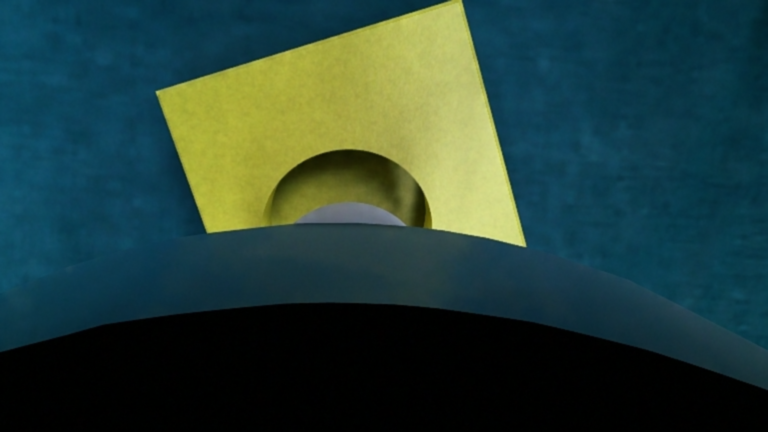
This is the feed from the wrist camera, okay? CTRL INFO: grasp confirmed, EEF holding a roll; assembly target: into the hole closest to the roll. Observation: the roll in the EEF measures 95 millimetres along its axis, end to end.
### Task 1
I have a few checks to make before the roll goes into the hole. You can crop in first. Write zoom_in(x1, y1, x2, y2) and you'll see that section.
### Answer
zoom_in(150, 42, 540, 432)
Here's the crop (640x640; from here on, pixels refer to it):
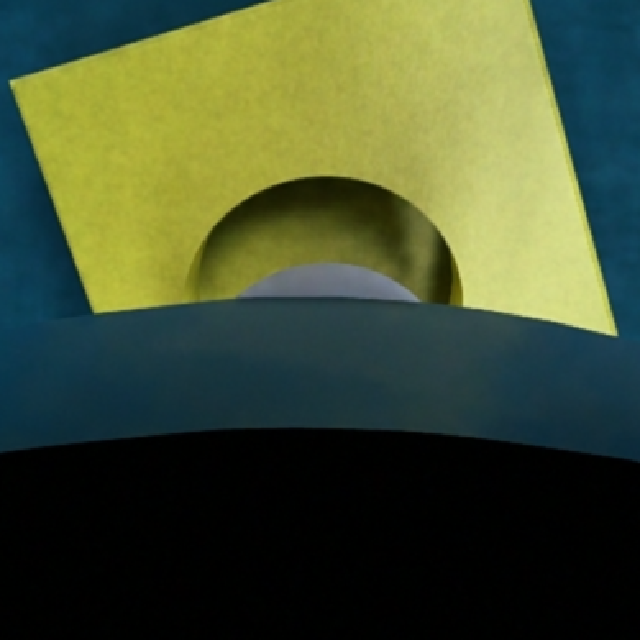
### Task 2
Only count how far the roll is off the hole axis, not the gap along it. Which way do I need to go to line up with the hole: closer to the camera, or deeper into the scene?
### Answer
Closer to the camera.
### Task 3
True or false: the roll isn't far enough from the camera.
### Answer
False
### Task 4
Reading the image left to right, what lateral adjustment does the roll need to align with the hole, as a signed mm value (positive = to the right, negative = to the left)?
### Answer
-1.2 mm
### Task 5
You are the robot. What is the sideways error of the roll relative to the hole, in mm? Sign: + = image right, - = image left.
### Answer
+1.2 mm
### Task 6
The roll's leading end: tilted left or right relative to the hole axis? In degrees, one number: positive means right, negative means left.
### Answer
0
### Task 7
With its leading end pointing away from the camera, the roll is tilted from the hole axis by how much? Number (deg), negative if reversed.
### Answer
7
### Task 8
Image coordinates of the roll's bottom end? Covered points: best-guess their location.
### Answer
(323, 385)
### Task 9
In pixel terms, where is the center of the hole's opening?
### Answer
(323, 309)
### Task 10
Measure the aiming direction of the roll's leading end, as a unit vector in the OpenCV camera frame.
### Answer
[-0.05, -0.10, 0.99]
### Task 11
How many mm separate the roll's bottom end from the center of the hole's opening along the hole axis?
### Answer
Hard to tell when looking along the axis: about 0 to 19 mm. A side view would settle it.
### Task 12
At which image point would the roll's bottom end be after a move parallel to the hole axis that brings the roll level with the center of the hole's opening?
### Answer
(324, 375)
